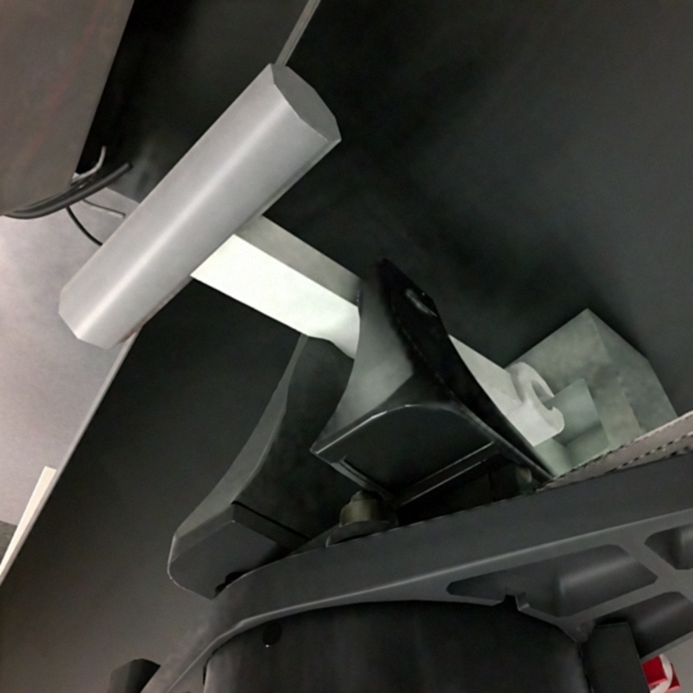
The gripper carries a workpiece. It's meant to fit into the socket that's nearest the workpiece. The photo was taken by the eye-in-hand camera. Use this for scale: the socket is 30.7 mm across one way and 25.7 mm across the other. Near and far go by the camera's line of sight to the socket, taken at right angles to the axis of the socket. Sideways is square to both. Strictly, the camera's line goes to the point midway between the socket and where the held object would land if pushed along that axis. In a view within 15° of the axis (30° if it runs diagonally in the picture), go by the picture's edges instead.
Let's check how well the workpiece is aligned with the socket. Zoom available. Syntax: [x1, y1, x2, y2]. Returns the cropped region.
[430, 330, 640, 540]
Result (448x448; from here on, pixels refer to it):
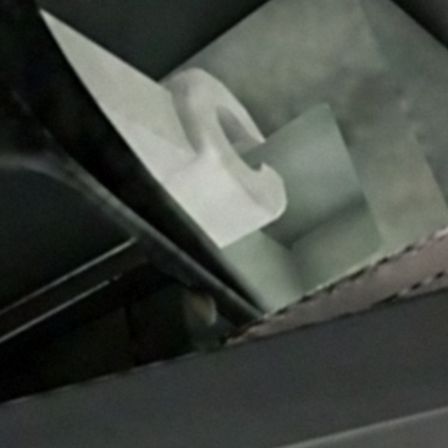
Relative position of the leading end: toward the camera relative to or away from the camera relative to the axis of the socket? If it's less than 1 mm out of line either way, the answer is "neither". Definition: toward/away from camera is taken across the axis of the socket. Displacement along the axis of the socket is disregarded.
Away
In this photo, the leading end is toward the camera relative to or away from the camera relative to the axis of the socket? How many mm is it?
7.9 mm away
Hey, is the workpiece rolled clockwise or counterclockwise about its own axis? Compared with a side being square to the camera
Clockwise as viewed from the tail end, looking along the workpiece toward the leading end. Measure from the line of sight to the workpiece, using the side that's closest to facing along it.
Clockwise
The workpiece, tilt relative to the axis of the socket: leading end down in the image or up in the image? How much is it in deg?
3 degrees up
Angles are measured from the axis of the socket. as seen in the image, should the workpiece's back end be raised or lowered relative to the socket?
it should be raised.
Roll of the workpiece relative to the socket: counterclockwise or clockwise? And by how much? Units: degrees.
1 degree clockwise
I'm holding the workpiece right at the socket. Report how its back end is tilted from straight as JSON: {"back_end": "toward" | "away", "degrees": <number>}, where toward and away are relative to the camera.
{"back_end": "toward", "degrees": 16}
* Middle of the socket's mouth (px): [284, 212]
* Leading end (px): [221, 192]
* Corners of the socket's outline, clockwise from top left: [198, 183], [326, 98], [385, 247], [240, 332]
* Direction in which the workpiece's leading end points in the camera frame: [0.67, 0.35, 0.65]
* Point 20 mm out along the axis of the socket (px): [200, 152]
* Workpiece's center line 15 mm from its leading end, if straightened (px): [158, 148]
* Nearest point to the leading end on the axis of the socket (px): [262, 196]
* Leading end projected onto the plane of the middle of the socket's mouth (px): [242, 207]
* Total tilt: 17 degrees
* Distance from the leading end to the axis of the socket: 8.5 mm
